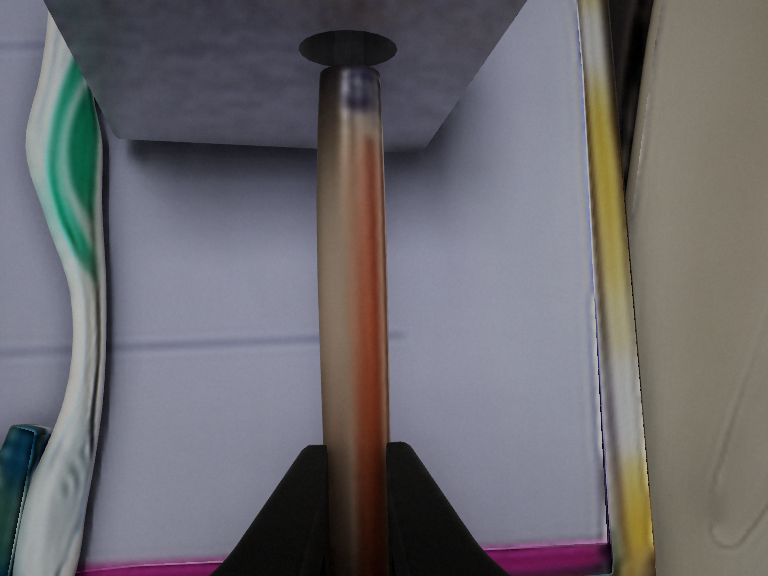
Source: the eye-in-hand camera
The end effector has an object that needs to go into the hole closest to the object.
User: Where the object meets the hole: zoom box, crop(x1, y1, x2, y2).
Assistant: crop(210, 0, 490, 280)
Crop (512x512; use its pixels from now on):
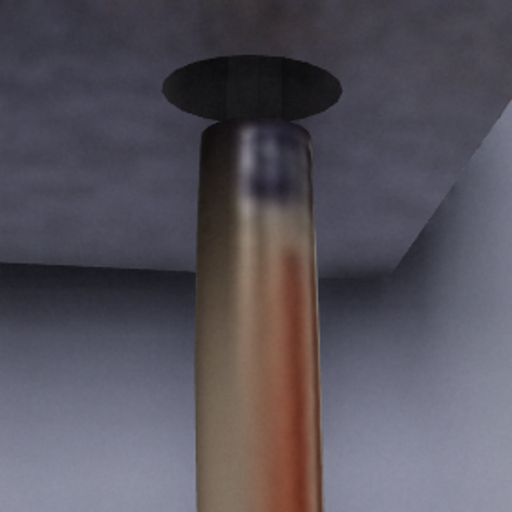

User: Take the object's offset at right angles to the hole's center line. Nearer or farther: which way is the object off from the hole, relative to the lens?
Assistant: Farther

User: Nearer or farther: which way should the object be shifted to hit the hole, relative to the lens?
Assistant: Nearer
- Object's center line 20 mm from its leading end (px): (260, 367)

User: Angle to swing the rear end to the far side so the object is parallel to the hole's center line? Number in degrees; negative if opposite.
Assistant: +0.9

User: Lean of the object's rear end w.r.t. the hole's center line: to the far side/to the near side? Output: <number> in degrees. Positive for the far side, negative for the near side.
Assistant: -0.9

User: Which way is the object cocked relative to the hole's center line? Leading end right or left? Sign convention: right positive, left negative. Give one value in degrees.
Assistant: -1.4
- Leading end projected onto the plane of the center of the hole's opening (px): (255, 100)
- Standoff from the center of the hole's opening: 0.0032 m
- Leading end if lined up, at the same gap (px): (252, 128)
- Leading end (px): (255, 137)
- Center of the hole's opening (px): (252, 91)
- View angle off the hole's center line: 65.9 degrees
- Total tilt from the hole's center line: 1.7 degrees
